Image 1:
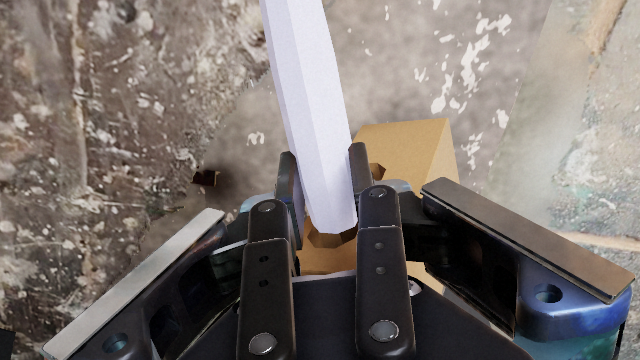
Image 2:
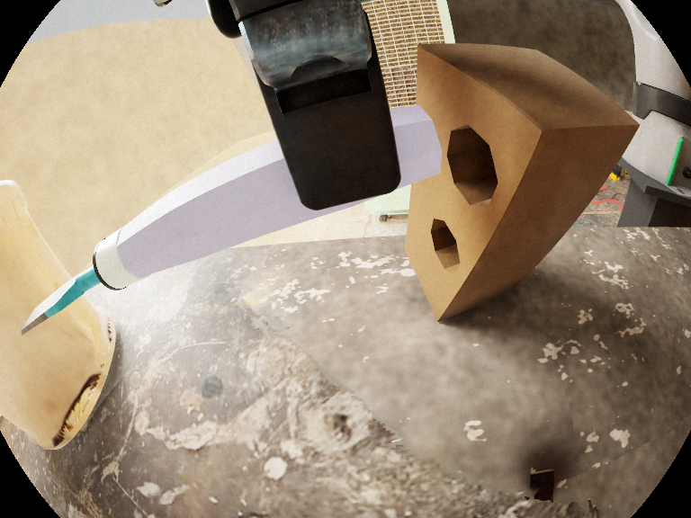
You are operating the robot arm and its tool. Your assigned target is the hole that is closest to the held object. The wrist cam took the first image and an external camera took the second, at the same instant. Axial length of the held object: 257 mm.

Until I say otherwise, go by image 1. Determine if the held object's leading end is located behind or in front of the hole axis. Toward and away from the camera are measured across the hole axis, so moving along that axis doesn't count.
in front
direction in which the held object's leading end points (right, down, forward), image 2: [0.95, -0.30, -0.07]

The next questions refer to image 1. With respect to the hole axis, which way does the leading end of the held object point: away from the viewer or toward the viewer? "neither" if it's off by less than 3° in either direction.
neither
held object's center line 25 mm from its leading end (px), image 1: (325, 167)
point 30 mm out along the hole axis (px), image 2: (371, 193)
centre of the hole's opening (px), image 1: (333, 230)
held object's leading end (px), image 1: (336, 220)
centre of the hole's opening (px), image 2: (469, 166)
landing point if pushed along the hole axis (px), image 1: (343, 240)

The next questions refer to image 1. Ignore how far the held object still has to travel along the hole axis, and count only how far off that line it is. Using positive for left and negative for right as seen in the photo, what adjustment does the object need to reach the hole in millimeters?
+2 mm
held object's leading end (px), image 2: (425, 141)
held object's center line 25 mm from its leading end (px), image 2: (335, 166)
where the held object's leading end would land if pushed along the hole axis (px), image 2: (460, 134)
